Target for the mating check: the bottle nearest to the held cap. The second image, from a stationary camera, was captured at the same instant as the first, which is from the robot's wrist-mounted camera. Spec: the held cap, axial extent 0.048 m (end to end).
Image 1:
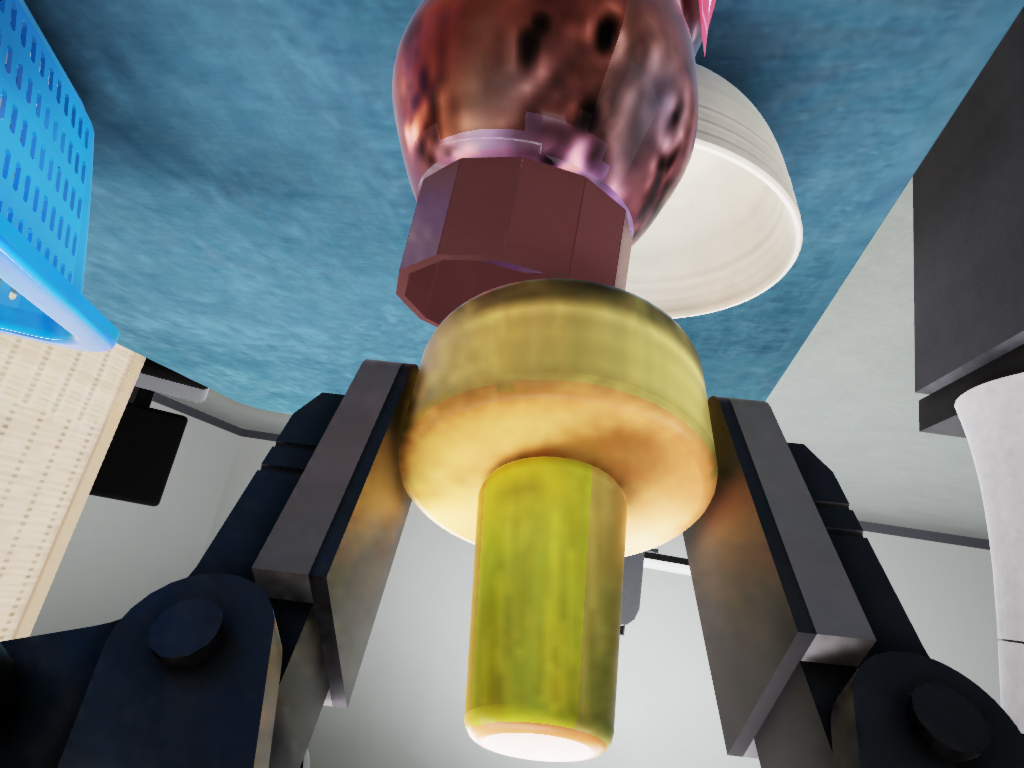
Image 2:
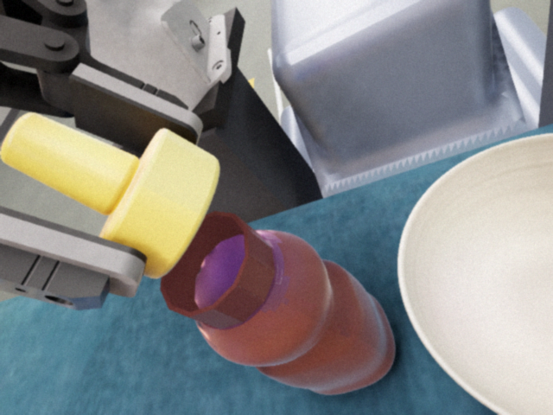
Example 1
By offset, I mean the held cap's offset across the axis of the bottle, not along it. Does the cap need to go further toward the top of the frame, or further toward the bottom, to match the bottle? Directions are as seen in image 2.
Further toward the bottom
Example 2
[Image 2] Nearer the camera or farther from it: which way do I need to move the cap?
Nearer the camera.
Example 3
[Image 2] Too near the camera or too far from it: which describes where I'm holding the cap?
Too far from it.
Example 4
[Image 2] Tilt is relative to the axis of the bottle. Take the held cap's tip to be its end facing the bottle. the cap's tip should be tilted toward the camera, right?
no
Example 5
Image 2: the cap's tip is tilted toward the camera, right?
yes
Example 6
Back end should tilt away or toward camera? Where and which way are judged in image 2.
toward
